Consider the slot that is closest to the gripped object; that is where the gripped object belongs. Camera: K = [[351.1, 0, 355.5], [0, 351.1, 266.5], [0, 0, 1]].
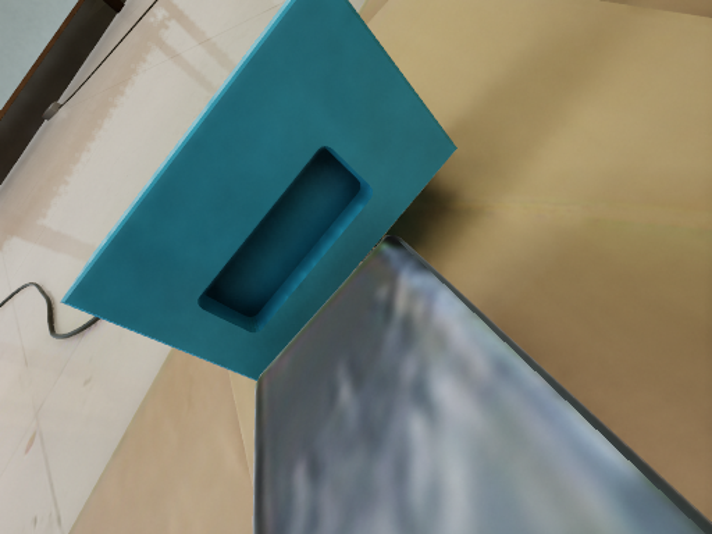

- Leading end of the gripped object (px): [341, 321]
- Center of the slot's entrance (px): [288, 246]
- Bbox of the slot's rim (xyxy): [193, 141, 376, 335]
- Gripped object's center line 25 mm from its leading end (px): [363, 379]
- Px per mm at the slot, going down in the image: 2.9
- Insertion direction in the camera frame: [-0.38, -0.40, 0.83]
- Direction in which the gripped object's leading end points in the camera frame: [-0.24, -0.40, 0.88]
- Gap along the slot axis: 0.0225 m
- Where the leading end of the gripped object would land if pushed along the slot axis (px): [319, 286]
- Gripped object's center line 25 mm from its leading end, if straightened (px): [377, 378]
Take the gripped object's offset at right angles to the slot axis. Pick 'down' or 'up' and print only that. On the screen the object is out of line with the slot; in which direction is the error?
down
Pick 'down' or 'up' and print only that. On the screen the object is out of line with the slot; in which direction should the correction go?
up
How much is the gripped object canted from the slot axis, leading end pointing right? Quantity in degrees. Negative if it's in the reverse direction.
8
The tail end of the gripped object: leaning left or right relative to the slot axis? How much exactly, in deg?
8° left
